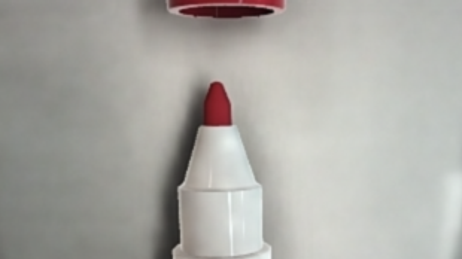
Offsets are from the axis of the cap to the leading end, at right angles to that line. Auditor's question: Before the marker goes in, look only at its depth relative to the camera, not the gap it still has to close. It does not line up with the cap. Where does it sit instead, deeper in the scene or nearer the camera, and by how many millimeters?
Deeper in the scene, 3.4 mm
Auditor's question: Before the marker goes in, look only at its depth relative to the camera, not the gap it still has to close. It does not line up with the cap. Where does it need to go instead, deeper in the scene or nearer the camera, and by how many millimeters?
Nearer the camera, 3.4 mm
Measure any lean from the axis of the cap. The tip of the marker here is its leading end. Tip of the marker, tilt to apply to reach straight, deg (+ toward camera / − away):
3°
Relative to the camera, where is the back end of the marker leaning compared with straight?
Toward the camera
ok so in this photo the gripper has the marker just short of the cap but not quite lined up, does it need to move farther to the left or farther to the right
farther to the right
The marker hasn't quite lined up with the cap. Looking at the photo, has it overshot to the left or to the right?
It has overshot to the left.
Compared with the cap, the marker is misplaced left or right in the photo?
Left
